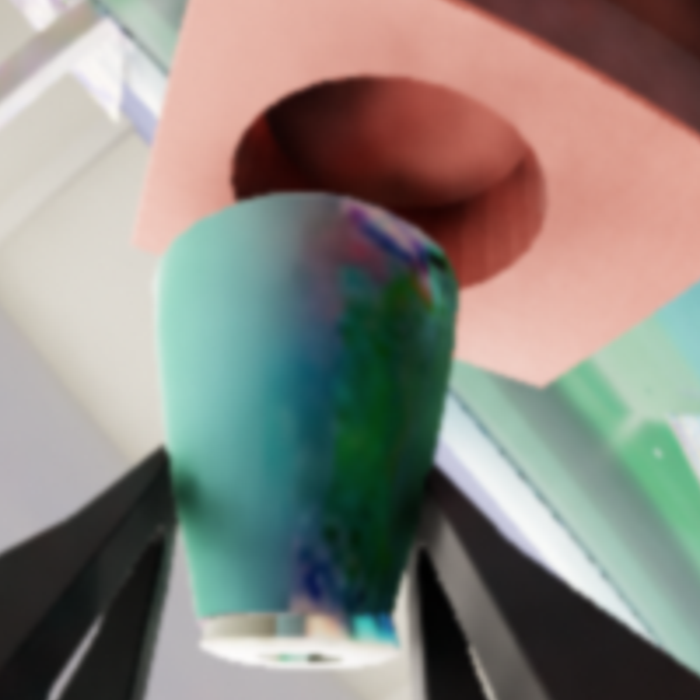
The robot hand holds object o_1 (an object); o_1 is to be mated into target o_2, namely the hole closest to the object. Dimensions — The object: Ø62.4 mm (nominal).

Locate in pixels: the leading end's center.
[306, 292]
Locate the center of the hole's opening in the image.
[387, 204]
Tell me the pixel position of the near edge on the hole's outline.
[415, 76]
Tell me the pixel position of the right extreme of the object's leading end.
[444, 302]
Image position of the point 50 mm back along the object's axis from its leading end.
[296, 525]
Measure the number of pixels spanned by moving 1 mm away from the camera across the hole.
3.4
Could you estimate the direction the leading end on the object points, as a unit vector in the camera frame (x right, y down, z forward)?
[0.06, -0.77, 0.64]
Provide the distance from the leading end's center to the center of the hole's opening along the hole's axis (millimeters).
14 mm
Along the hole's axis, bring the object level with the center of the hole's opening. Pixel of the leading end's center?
[316, 241]
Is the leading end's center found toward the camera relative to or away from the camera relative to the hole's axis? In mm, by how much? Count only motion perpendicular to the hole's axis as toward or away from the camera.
away, 16 mm
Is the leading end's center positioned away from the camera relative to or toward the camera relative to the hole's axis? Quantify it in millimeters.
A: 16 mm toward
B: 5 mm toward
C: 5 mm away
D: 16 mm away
D
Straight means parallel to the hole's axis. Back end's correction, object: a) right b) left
b
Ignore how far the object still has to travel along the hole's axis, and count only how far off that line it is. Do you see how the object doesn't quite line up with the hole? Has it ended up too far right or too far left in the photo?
It's ended up too far left.
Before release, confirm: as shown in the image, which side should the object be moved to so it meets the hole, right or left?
Right
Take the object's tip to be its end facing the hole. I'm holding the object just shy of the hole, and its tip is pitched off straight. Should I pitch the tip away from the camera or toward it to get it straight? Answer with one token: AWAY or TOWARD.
TOWARD
